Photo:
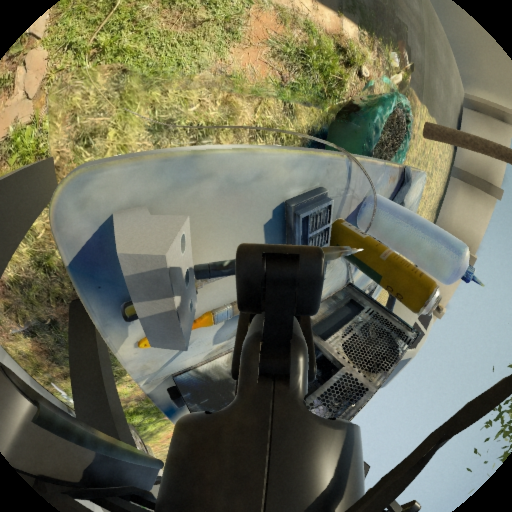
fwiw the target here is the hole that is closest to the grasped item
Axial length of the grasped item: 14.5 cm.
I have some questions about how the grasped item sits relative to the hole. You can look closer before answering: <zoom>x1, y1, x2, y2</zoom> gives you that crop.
<zoom>160, 210, 260, 310</zoom>
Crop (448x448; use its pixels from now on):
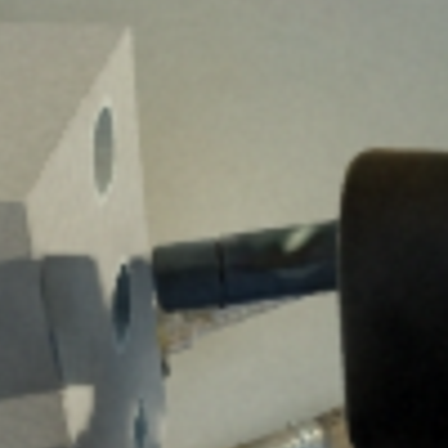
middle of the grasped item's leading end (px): [154, 280]
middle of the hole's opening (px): [122, 304]
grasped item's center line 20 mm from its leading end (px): [272, 264]
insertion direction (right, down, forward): [-1.00, -0.04, -0.07]
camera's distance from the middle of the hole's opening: 16.7 cm
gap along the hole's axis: 5 mm
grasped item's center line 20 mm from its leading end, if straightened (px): [273, 285]
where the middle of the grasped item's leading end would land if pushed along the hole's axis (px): [125, 279]

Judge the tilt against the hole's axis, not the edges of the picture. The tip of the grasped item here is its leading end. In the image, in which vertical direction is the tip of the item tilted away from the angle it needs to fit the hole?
Down

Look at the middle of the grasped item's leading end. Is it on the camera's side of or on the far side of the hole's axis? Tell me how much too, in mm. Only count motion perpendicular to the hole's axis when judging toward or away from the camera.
Can't tell exactly from this view: probably between 7 mm to the camera's side and 7 mm to the far side. A closer look or another angle would help.

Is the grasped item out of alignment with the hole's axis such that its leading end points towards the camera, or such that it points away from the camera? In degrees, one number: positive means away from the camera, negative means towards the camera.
-5
